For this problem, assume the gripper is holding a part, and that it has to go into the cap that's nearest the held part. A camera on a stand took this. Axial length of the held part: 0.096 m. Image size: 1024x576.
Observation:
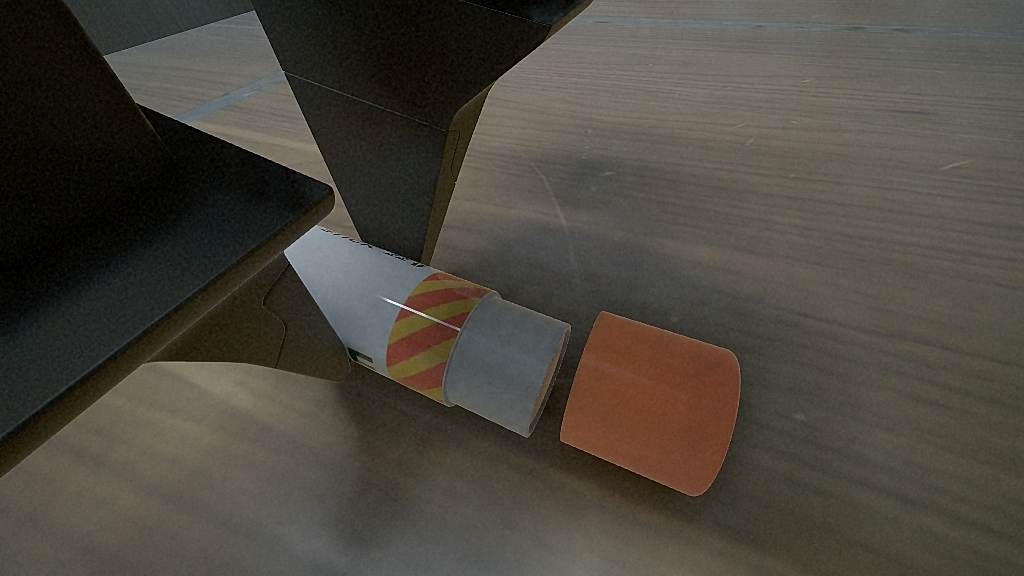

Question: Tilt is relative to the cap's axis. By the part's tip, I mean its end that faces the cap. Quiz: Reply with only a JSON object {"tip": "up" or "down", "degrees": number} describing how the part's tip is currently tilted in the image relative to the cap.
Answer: {"tip": "down", "degrees": 2}

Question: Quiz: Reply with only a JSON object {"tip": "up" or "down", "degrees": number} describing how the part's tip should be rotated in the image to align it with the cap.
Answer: {"tip": "up", "degrees": 2}

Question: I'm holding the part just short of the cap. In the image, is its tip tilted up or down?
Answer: Down

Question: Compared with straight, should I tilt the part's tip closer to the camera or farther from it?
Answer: Closer to the camera.

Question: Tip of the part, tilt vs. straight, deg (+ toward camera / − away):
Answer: -4°

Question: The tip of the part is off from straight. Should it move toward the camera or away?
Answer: toward

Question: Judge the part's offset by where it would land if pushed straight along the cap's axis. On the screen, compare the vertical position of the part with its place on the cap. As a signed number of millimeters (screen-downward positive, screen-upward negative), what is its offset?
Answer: +3.4 mm

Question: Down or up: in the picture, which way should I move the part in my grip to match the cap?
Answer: up

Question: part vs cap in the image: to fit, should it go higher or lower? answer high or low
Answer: high
